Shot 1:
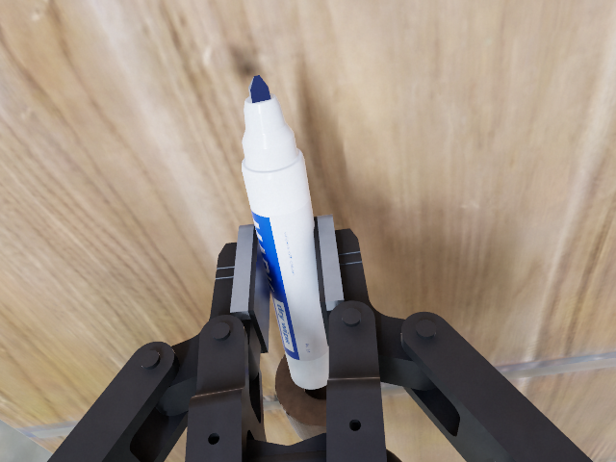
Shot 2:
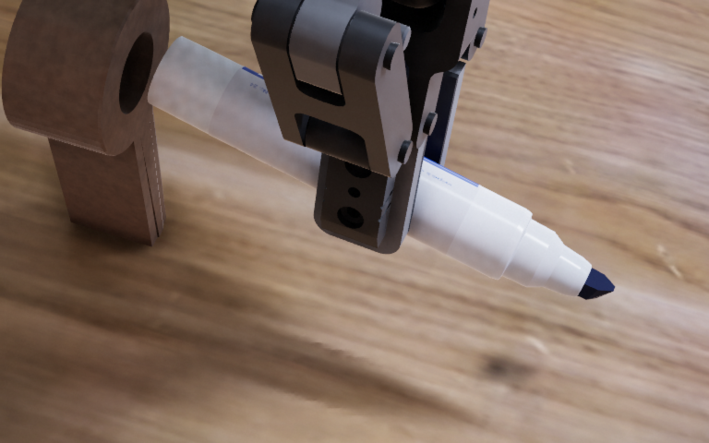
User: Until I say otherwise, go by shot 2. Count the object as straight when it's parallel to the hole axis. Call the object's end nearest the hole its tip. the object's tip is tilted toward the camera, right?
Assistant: yes
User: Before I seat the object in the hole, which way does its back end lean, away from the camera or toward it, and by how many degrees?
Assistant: Away from the camera, by 5 degrees.
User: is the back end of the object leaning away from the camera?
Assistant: yes
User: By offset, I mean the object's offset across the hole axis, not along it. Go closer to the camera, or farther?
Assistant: Closer.
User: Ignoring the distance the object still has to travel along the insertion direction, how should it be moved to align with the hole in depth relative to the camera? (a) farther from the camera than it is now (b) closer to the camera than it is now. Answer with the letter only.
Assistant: b
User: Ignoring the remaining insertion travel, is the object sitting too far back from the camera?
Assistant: Yes.
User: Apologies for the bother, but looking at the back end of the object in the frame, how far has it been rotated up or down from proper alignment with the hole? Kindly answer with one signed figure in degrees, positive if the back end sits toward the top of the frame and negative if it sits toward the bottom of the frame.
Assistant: -11°
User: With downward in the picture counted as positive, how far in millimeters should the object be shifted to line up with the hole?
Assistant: +2.7 mm
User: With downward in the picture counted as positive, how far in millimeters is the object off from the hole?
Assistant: -2.7 mm
